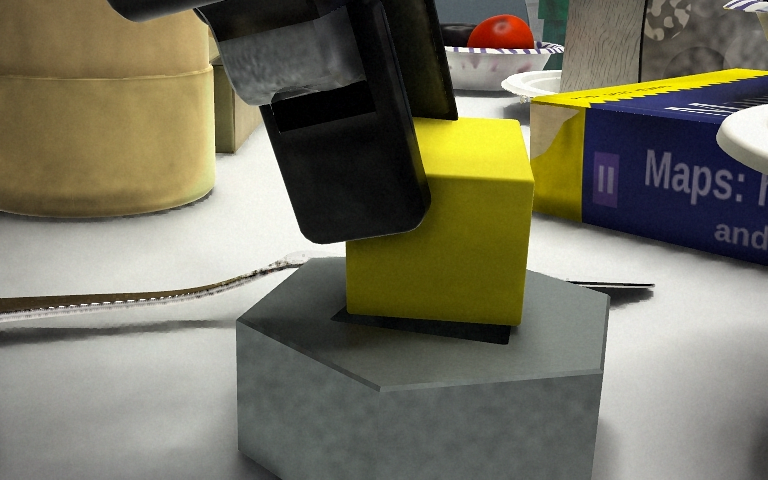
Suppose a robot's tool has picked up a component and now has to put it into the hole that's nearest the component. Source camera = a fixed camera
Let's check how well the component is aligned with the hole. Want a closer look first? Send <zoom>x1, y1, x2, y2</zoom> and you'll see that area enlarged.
<zoom>340, 80, 710, 450</zoom>
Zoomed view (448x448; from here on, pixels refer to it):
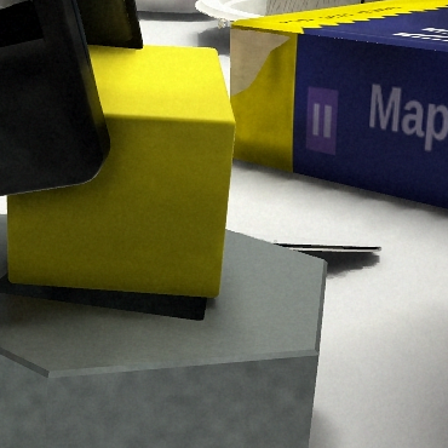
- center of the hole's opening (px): (113, 272)
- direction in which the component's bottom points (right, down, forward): [0.00, 0.88, 0.48]
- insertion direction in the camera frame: [-0.03, 0.96, 0.29]
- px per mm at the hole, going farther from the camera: 2.3
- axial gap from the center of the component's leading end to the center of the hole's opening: 3.7 mm
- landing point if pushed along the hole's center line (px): (117, 266)

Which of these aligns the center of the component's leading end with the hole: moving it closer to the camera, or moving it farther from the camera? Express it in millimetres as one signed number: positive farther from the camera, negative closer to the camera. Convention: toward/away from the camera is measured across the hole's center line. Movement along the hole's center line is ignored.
-2.9

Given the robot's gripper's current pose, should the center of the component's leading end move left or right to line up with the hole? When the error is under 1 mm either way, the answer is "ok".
ok

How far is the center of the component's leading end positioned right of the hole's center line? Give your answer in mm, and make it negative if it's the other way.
0.6

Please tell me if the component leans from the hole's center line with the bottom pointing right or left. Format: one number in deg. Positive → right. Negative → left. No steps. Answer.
1

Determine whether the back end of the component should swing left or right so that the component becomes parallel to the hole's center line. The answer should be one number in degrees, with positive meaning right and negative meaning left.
1

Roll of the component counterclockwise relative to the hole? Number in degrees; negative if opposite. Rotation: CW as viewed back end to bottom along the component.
9

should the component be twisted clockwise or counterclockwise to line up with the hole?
clockwise

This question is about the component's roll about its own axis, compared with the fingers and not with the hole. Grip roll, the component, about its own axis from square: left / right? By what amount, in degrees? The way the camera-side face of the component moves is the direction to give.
right, 8 degrees

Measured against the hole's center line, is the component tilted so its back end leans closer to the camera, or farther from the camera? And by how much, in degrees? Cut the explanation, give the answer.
closer, 12 degrees

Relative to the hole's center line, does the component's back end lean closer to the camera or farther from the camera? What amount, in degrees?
closer, 12 degrees

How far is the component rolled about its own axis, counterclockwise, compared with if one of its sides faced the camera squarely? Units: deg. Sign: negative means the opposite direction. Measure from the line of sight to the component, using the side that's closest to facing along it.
-3
